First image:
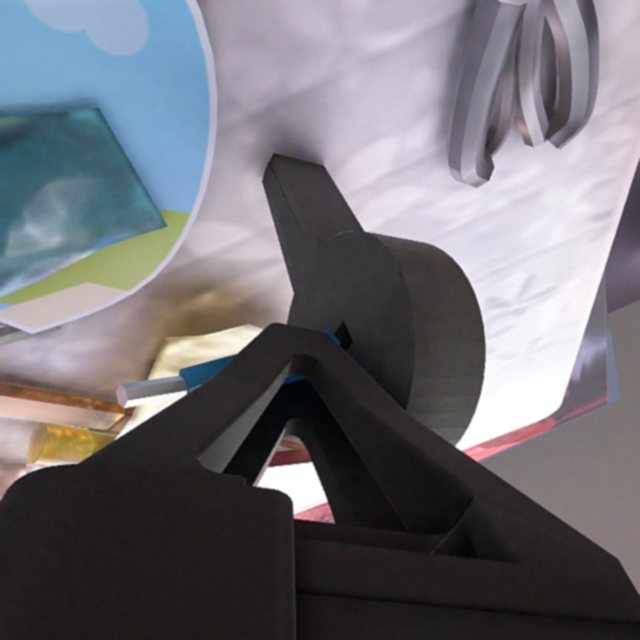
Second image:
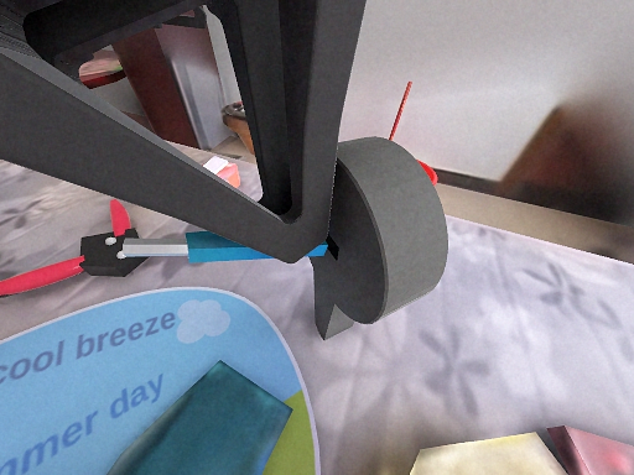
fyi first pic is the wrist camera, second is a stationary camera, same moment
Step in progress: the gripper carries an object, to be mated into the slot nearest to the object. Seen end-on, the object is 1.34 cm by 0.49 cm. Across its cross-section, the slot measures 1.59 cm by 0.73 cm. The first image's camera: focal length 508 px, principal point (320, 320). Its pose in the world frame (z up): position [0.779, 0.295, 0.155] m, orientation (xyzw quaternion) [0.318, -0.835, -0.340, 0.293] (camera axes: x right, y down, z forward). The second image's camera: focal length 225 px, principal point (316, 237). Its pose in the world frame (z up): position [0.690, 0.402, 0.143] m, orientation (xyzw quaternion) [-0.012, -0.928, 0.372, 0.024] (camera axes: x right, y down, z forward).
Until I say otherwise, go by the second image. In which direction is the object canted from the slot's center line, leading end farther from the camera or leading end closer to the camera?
Farther
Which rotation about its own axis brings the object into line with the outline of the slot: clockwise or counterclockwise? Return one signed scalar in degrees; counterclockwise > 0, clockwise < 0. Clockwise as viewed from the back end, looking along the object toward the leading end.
-1
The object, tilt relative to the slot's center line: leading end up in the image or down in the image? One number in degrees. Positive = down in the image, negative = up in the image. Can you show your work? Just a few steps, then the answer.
Leading end at (317, 237)
50 mm back along its center line: (136, 249)
If it were straight, that would be at (155, 292)
The difference has a component of 42.2 px up in the image
At about 3.89 px/mm, that's 42.2 / 3.89 = 10.8 mm
Its back end leans asin(10.8 / 50) = 12° that way, so its leading end points down in the image
Answer: 12
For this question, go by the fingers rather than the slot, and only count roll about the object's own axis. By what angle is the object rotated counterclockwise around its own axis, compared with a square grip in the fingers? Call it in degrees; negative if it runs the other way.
-13
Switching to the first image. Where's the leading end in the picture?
(327, 352)
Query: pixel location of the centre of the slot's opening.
(334, 350)
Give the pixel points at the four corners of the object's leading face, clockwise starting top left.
(333, 327), (344, 342), (320, 376), (311, 361)
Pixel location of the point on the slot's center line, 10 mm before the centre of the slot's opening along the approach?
(300, 348)
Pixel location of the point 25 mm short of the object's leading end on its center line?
(244, 372)
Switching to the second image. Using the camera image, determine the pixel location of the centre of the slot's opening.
(326, 239)
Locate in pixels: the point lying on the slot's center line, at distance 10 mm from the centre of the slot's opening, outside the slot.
(301, 248)
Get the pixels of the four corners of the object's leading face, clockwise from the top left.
(311, 220), (328, 245), (323, 255), (308, 230)
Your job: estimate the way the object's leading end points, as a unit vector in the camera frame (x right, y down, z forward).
[0.86, -0.06, 0.50]
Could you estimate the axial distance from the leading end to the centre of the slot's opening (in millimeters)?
3.3
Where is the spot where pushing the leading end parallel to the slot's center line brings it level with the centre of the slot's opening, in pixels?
(325, 234)
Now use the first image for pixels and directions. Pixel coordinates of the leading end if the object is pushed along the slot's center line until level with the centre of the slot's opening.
(338, 353)
